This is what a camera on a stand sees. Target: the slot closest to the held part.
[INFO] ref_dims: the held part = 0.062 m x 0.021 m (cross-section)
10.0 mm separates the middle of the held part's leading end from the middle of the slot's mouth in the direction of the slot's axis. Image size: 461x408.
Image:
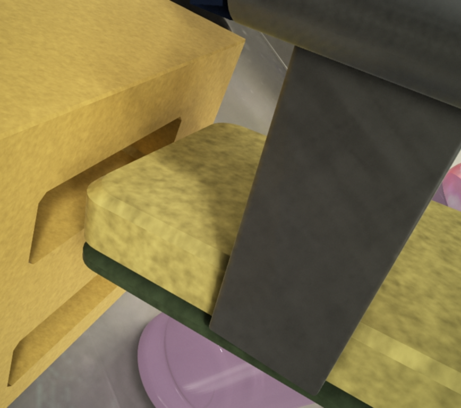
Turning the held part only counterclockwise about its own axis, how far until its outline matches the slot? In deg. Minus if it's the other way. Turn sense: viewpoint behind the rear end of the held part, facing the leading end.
0.8

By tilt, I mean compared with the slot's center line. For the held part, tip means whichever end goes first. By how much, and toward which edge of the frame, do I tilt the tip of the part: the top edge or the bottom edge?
5.1° toward the top edge

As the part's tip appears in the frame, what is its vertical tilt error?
Tip tilted down

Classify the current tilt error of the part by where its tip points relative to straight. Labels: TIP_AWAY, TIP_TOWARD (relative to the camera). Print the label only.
TIP_AWAY

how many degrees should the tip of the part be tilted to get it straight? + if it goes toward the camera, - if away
+10.1°

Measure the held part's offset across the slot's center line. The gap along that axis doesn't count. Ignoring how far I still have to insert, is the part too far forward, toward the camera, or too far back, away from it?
It's too far forward.

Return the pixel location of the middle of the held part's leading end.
(155, 178)

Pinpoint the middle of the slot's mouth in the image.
(116, 180)

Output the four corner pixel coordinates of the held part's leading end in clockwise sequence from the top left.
(81, 180), (215, 118), (203, 177), (77, 256)

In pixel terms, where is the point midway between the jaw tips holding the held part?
(317, 278)

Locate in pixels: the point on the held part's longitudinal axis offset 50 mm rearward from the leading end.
(335, 263)

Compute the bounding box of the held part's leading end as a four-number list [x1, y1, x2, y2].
[77, 118, 215, 256]

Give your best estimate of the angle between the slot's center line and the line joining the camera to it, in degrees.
68.4 degrees

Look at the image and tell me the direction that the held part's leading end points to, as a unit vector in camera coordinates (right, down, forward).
[-0.84, -0.40, 0.37]

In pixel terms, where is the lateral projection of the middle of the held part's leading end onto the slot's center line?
(146, 199)
